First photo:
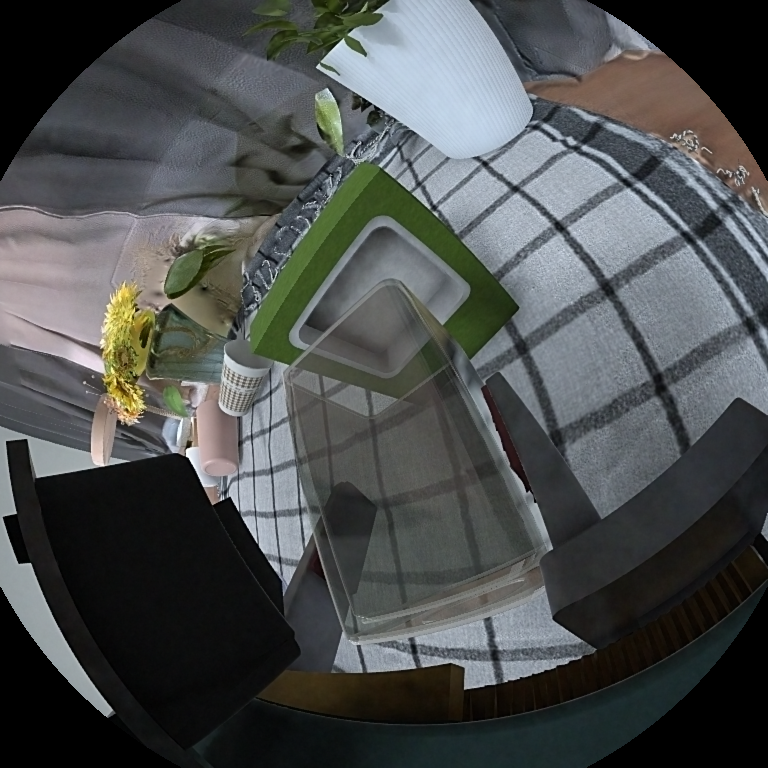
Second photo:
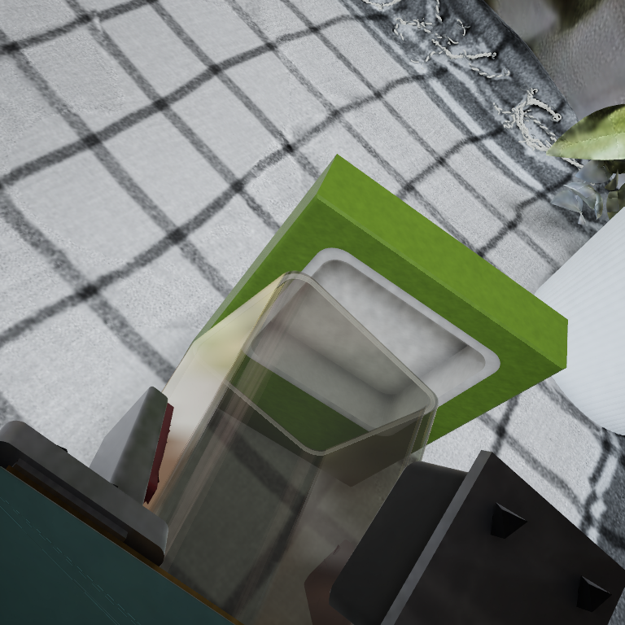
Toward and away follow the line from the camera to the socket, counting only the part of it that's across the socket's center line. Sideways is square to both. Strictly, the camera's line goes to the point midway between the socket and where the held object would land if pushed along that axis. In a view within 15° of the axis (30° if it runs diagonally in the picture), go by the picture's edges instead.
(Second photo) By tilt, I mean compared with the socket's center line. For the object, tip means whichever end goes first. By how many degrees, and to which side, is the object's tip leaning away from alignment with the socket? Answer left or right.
3 degrees, right

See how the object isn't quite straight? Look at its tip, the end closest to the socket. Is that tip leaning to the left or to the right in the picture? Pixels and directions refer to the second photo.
Right

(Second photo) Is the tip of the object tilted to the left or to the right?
The tip is tilted to the right.

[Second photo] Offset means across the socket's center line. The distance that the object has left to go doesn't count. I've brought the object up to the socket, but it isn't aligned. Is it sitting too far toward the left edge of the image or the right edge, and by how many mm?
The left edge, 13.1 mm

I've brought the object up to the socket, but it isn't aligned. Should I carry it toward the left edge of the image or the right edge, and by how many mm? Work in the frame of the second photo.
The right edge, 13.1 mm

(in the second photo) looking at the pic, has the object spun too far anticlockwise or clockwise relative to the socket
clockwise

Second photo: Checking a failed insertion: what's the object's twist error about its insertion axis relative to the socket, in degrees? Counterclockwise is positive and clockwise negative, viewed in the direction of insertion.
-10°

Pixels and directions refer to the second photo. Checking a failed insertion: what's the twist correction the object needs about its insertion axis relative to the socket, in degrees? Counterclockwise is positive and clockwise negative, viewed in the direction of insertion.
10°

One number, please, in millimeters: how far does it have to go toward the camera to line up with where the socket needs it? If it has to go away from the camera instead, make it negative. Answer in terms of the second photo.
-6.8 mm

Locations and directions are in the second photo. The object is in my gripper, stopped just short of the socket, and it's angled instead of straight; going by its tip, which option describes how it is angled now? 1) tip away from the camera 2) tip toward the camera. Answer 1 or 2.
1
